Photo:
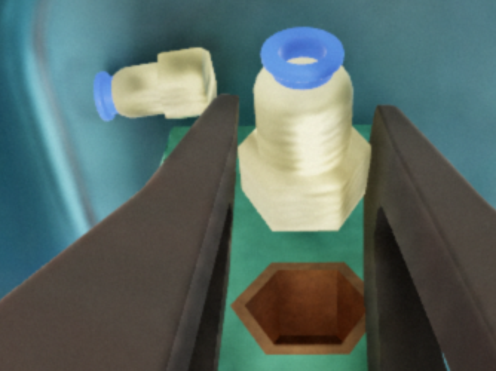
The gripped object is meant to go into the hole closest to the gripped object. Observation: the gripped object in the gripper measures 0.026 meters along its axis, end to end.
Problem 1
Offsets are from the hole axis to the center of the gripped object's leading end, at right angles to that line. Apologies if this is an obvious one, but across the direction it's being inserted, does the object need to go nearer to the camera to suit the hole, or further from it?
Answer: nearer
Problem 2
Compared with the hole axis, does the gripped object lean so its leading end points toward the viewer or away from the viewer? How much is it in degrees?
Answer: away, 12 degrees
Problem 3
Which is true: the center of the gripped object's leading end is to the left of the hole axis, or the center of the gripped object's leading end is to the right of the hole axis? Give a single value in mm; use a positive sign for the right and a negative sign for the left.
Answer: -0.2
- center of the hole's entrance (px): [307, 305]
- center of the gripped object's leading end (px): [305, 191]
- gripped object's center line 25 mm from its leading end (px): [302, 54]
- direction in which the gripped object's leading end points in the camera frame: [0.05, 0.73, 0.68]
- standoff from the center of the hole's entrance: 19.6 mm
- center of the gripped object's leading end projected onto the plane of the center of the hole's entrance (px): [306, 290]
